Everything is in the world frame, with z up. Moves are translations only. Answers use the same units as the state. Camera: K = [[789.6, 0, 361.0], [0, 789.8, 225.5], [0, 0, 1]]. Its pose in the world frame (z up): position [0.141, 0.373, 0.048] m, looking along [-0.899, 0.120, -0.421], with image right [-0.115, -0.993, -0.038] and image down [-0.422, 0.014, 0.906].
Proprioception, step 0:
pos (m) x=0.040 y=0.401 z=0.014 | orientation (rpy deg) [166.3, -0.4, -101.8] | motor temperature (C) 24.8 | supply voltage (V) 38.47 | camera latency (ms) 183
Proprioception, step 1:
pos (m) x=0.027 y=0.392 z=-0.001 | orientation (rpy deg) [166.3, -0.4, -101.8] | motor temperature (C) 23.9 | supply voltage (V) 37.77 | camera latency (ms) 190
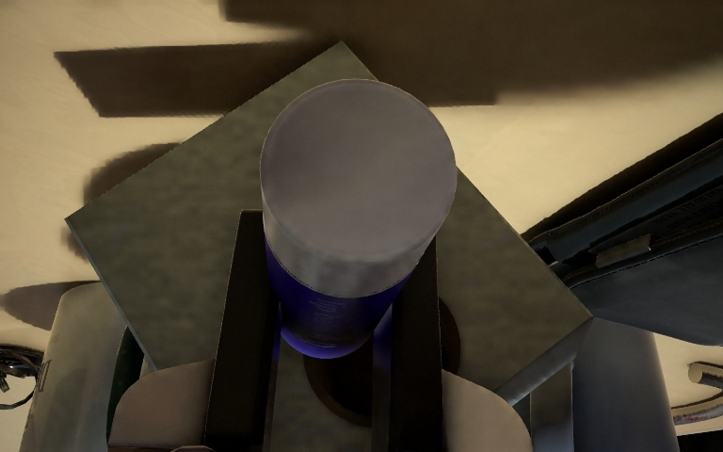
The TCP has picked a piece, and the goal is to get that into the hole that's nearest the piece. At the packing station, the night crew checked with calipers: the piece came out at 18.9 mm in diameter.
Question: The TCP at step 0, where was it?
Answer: x=0.040 y=0.401 z=0.014

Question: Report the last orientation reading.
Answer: [166.3, -0.4, -101.8]

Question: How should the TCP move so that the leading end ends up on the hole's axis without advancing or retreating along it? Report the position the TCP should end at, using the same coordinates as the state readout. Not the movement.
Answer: x=0.027 y=0.383 z=0.005
